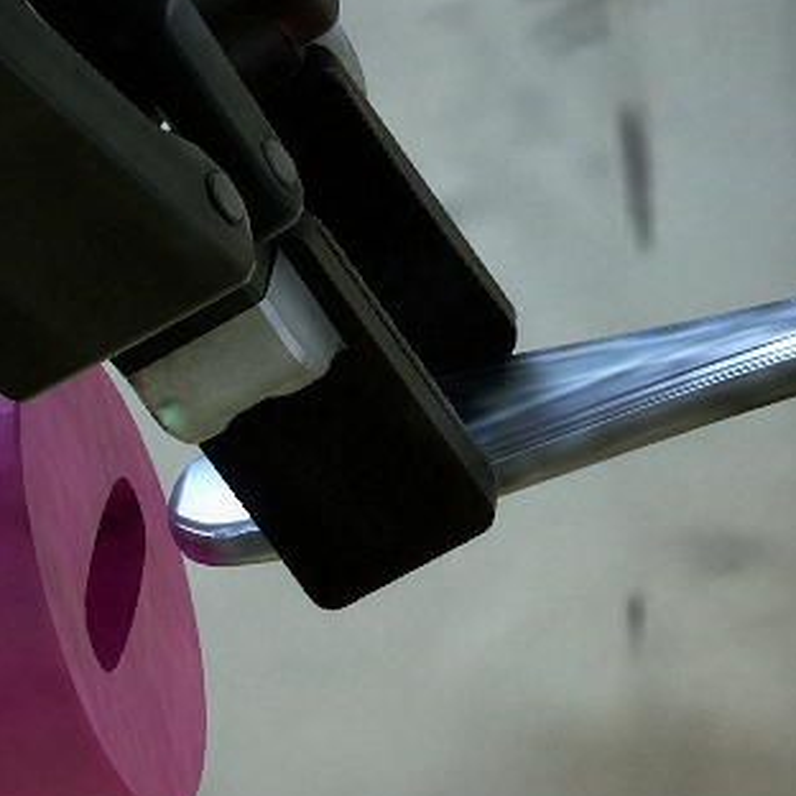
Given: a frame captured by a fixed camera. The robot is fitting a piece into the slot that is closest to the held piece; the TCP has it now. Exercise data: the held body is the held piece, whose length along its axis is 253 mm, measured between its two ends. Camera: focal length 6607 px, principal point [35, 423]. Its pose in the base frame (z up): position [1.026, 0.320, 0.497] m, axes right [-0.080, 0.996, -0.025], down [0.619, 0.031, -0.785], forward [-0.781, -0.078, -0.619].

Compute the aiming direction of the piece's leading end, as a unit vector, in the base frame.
[0.02, -0.94, -0.35]
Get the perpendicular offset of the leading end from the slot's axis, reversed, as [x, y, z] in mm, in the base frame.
[-1.0, 2.1, -5.6]
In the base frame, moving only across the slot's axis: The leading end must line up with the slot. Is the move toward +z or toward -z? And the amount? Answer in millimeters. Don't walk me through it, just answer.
-z, 5.6 mm
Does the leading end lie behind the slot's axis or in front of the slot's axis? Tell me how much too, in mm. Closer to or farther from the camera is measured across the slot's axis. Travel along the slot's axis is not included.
in front, 4.4 mm
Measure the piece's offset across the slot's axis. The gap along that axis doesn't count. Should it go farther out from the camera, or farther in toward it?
Farther out from the camera, 4.4 mm.
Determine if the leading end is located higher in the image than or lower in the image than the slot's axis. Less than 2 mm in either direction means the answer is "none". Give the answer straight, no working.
higher
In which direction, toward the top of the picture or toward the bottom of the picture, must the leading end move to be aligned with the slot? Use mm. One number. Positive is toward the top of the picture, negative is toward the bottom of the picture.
-4.3
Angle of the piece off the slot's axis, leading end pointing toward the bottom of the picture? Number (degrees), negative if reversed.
1
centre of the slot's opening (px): [116, 573]
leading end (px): [169, 516]
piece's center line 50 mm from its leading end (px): [638, 389]
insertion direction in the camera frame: [-0.93, 0.24, 0.29]
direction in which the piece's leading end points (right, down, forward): [-0.93, 0.26, 0.27]
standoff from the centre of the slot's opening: 8.2 mm
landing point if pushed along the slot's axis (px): [93, 535]
